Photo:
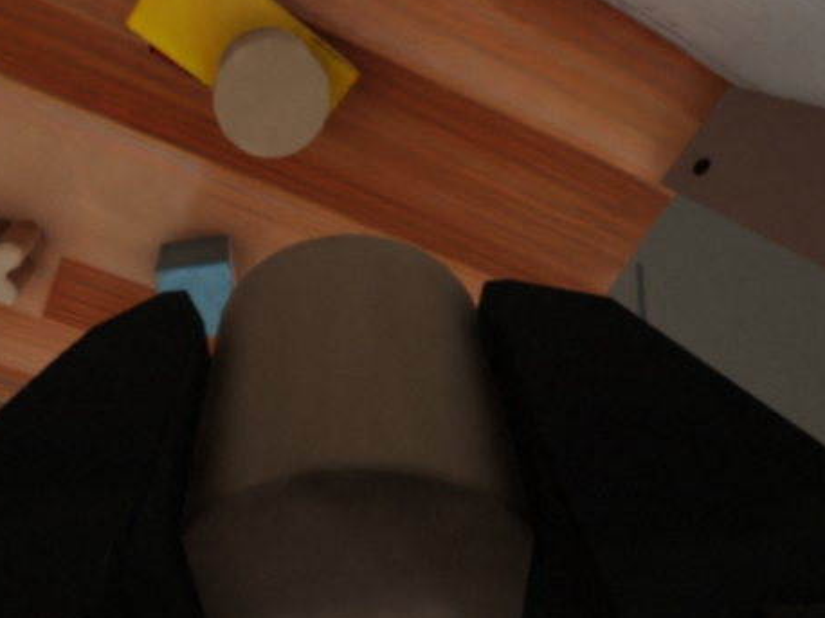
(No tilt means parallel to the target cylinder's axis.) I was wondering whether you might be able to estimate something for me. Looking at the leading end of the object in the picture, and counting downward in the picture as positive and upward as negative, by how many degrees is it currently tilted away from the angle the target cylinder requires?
-8°
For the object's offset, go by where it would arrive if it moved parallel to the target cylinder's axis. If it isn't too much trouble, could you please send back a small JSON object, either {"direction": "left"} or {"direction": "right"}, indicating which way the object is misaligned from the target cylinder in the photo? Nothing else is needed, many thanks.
{"direction": "right"}
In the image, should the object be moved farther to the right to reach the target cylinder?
No
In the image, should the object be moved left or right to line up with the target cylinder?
Left
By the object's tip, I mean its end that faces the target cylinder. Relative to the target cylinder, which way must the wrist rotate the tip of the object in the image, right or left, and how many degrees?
Left, 7 degrees
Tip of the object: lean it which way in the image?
Left
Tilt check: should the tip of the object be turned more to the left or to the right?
left
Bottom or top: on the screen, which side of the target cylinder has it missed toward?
bottom
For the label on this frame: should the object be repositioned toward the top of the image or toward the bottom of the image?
Top
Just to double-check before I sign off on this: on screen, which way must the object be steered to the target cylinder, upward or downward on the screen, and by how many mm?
Upward, 8.9 mm
